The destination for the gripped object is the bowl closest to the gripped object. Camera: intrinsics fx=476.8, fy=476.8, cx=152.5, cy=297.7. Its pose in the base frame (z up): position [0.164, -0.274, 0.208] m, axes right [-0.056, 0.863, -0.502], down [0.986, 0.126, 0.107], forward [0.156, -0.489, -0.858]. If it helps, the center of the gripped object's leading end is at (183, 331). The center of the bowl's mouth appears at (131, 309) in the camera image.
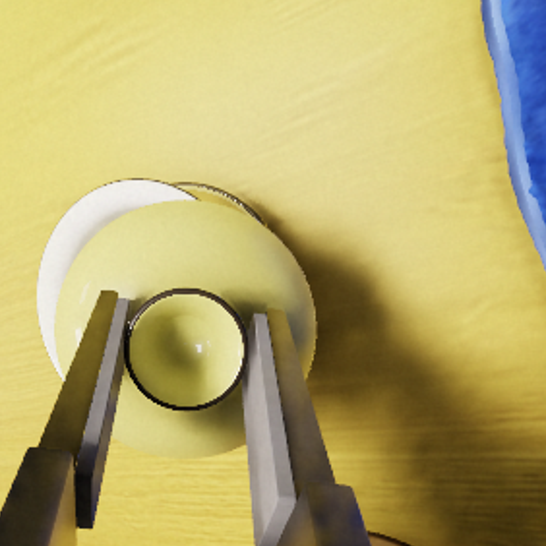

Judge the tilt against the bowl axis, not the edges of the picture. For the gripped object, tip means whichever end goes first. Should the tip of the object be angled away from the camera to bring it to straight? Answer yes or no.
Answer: no

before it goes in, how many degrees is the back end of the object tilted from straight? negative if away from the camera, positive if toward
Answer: +27°

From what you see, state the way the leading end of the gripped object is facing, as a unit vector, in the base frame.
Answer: [0.09, -0.46, -0.89]

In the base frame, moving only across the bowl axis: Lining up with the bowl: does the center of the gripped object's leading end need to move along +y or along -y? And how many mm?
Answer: -y, 29.9 mm

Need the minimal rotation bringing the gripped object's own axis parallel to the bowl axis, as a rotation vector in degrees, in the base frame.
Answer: [27, 5, 0]

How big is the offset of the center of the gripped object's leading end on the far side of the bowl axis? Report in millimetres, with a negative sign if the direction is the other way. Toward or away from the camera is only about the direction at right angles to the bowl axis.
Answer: -27.6

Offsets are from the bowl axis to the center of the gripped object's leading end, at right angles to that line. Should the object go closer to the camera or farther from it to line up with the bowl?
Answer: Farther
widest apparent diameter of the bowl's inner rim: 244 px
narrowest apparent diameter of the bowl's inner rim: 204 px
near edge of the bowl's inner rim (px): (243, 274)
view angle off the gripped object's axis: 8 deg
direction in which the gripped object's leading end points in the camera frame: [0.05, -0.07, 1.00]
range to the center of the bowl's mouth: 17.0 cm
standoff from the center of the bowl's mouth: 18.8 mm
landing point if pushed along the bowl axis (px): (209, 321)
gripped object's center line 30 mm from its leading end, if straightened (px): (127, 352)
